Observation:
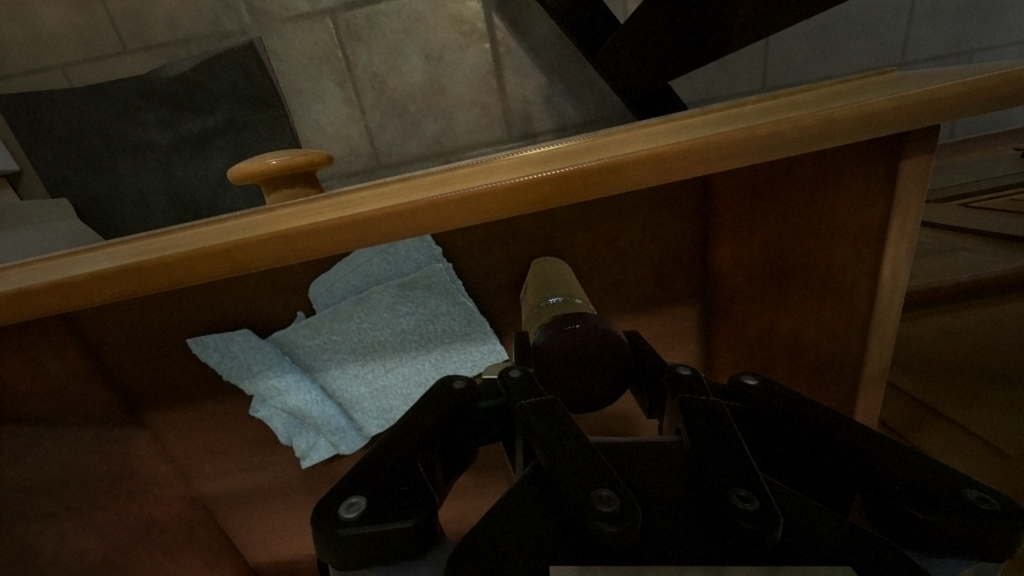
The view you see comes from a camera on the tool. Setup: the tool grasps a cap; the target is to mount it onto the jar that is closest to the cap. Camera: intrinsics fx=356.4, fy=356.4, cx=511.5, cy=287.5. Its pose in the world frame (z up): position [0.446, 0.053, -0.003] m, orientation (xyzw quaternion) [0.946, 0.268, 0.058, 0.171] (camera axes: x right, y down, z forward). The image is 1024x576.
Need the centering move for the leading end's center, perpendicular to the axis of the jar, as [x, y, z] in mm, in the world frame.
[1.6, -5.3, 0.0]

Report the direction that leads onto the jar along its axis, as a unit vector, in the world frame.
[0.00, 0.00, -1.00]

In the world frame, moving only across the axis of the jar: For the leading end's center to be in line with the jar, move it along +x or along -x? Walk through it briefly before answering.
Move right ≈ -3.1 mm, along [0.63, 0.78, 0.00]
Move to the far side ≈ 4.6 mm, along [0.78, -0.63, 0.00]
x: -3.1 × 0.63 + 4.6 × 0.78 = 1.6 mm
Final answer: +x

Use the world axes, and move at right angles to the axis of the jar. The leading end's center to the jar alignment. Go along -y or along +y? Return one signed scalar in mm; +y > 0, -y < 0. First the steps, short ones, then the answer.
Move right ≈ -3.1 mm, along [0.63, 0.78, 0.00]
Move to the far side ≈ 4.6 mm, along [0.78, -0.63, 0.00]
y: -3.1 × 0.78 + 4.6 × -0.63 = -5.3 mm
Final answer: -5.3

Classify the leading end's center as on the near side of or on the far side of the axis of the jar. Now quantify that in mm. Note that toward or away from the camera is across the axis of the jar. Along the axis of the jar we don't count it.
4.6 mm to the near side

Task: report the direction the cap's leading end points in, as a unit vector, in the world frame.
[0.00, 0.02, -1.00]
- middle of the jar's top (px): (565,343)
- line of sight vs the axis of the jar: 31 deg
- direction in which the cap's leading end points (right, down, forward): [-0.01, -0.37, 0.93]
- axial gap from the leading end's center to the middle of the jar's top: 20.8 mm
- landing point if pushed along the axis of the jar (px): (569,334)
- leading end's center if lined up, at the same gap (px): (573,366)
